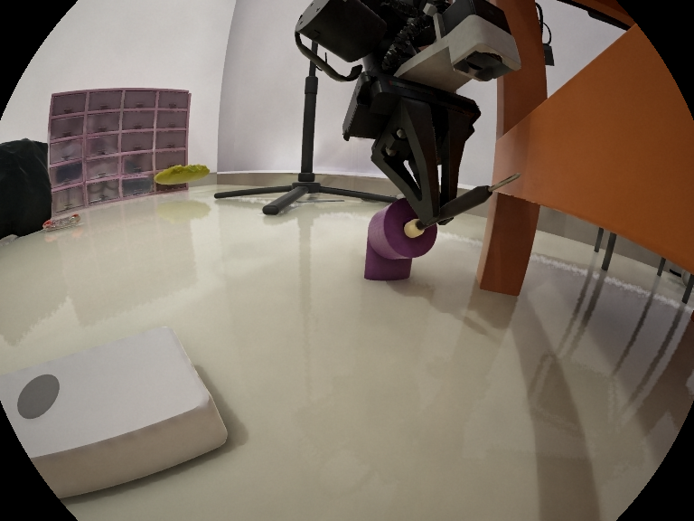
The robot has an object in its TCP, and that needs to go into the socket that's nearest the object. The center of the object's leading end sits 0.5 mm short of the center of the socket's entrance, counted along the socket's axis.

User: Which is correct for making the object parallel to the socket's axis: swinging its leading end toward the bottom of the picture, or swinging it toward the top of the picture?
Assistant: up
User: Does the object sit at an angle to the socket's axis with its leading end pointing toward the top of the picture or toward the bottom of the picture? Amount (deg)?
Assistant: down, 5 degrees
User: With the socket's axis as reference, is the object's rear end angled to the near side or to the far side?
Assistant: far side
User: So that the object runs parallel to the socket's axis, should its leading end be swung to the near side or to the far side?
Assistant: far side
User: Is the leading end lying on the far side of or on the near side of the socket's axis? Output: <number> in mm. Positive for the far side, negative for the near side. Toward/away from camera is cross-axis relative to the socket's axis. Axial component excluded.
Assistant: -2
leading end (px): [410, 230]
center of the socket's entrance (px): [411, 227]
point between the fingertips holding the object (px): [439, 221]
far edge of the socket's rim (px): [420, 224]
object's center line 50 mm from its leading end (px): [446, 211]
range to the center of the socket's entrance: 20.7 cm
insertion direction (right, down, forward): [-0.21, 0.02, 0.98]
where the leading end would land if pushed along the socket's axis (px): [410, 230]
